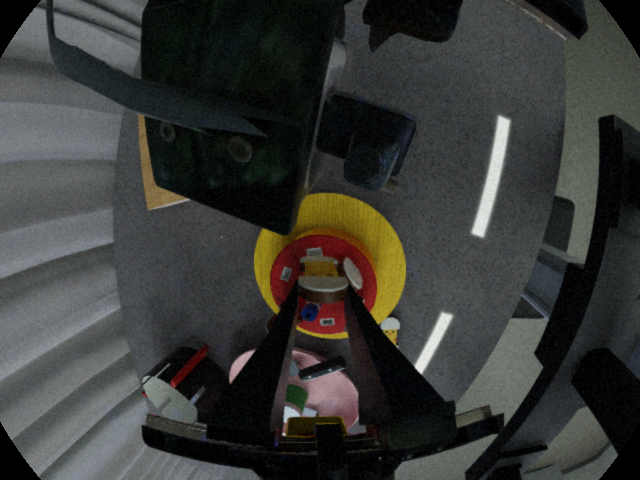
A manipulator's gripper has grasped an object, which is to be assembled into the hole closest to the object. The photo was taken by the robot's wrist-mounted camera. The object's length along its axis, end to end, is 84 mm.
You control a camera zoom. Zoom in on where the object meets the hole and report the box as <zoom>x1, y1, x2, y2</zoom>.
<zoom>260, 210, 360, 310</zoom>
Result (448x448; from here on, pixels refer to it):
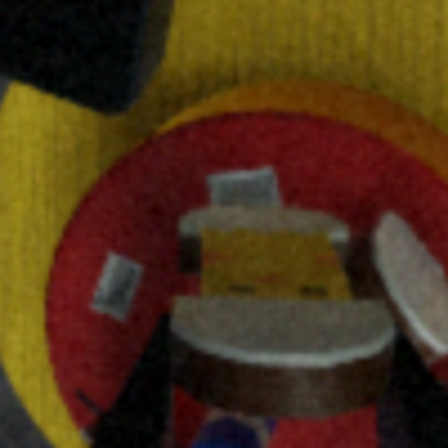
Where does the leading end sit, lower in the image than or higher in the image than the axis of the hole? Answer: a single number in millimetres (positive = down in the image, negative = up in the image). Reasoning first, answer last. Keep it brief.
Leading end at (254, 207), hole at (243, 190)
Gap along the axis ≈ 23.2 mm
Pushed straight in, it lands at (279, 175)
Its miss has a component of 17.5 px up in the image
Scale that way ≈ 4.83 px/mm
Offset = 17.5 / 4.83 = 3.6 mm
=> -3.6
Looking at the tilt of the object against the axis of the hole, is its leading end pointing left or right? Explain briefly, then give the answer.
Leading end at (254, 207)
50 mm back along its center line: (271, 292)
If it were straight, that would be at (177, 309)
The difference has a component of 91.5 px right
At about 7.08 px/mm, that's 91.5 / 7.08 = 12.9 mm
Its rear end leans asin(12.9 / 50) = 15° that way, so its leading end points left
=> left
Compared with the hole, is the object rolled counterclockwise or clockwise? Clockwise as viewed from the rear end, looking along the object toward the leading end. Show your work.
Across its leading end, its midline runs from (232, 207) to (277, 208)
Matched to the hole, that would run from (232, 211) to (276, 204)
So it's rolled about 12° clockwise
=> clockwise
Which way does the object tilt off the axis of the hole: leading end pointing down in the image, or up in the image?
down
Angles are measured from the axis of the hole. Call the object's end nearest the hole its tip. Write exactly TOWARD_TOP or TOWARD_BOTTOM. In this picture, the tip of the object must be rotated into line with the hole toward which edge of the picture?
TOWARD_TOP
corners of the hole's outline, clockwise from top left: (212, 179), (269, 173), (274, 201), (217, 207)
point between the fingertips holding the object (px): (277, 331)
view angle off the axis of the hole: 20°
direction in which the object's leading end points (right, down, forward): [-0.06, -0.17, 0.98]
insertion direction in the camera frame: [0.20, -0.22, 0.95]
